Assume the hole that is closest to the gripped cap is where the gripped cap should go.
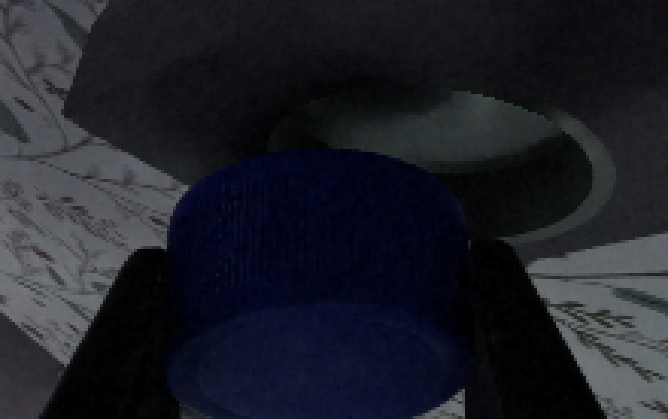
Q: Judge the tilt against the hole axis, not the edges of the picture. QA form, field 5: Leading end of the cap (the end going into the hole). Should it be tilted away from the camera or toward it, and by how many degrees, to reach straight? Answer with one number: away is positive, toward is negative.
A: -6°
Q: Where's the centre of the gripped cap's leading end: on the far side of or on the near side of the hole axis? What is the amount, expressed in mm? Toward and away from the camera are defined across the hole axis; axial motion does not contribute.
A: 0.4 mm to the far side
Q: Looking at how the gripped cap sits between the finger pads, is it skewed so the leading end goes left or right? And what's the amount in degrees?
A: 1° left
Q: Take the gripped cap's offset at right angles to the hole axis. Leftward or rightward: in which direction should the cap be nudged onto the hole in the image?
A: Rightward
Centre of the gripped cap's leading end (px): [316, 232]
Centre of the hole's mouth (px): [426, 171]
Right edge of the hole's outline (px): [591, 190]
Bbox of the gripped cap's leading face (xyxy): [168, 147, 463, 304]
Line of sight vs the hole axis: 66°
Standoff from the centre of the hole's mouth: 7.1 mm
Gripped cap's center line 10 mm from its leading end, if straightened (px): [304, 348]
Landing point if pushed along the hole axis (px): [324, 161]
